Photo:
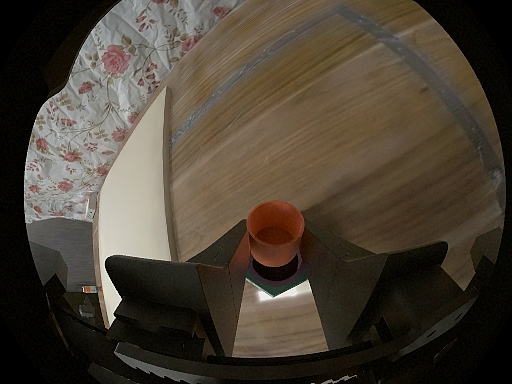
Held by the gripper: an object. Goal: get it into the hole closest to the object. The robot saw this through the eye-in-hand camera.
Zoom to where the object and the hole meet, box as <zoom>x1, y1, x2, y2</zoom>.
<zoom>230, 190, 340, 300</zoom>
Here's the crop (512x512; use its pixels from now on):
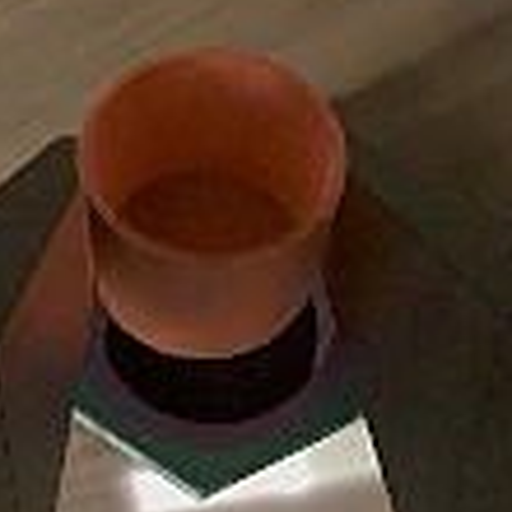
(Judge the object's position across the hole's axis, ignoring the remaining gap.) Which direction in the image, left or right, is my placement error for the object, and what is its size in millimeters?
Left, 2.1 mm
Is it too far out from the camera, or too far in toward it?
Too far out from the camera, 4.3 mm.
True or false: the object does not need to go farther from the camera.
True
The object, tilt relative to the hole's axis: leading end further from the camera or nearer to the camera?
nearer
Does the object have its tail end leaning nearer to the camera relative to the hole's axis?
no
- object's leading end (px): x=203, y=260
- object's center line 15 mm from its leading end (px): x=208, y=197
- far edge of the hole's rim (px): x=224, y=198
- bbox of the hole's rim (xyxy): [96, 198, 334, 424]
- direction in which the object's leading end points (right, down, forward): [0.03, 0.70, 0.71]
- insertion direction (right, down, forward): [0.07, 0.55, 0.83]
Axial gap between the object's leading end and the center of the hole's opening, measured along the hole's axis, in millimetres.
Unclear from nearly end-on: roughly 0 to 14 mm. A look from the side would help.
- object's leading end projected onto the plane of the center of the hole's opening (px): x=202, y=276
